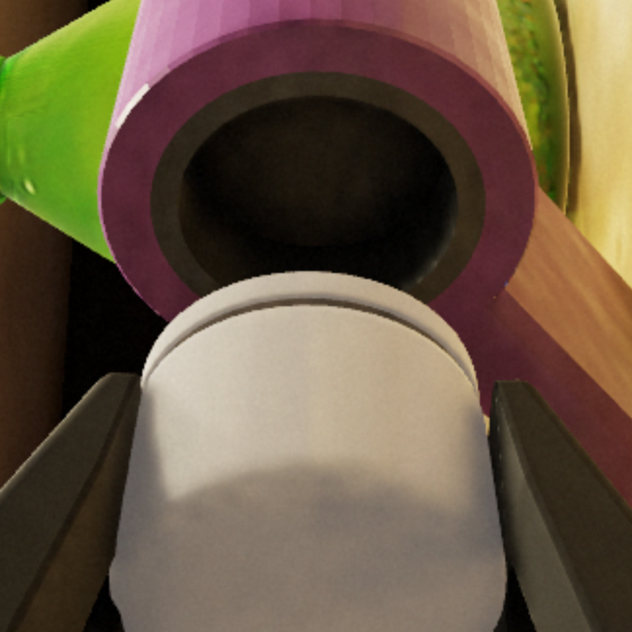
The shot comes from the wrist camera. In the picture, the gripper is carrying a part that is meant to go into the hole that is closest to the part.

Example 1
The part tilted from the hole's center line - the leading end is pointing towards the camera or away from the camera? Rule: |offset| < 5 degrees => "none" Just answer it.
none
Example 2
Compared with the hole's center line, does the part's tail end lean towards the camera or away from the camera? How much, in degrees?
0.2 degrees away
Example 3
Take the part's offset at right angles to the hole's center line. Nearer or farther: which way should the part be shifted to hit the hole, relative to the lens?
Farther
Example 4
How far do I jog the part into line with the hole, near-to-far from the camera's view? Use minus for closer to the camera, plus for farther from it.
+3 mm
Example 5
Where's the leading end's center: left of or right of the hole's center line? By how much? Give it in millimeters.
1 mm left
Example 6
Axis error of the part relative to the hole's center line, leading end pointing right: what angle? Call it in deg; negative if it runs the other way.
0.0
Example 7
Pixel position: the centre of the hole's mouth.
(317, 212)
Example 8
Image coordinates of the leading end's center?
(309, 396)
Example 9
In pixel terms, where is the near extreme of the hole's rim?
(318, 95)
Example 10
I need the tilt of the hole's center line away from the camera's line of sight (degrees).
38.6
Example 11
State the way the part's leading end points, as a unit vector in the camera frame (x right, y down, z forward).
[0.01, -0.53, 0.85]
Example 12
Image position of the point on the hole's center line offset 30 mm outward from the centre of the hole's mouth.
(317, 416)
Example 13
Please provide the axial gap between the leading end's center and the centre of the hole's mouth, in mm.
30
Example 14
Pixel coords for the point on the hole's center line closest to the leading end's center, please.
(317, 417)
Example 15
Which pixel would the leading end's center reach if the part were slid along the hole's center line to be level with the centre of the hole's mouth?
(311, 194)
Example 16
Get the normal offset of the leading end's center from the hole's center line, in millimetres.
3
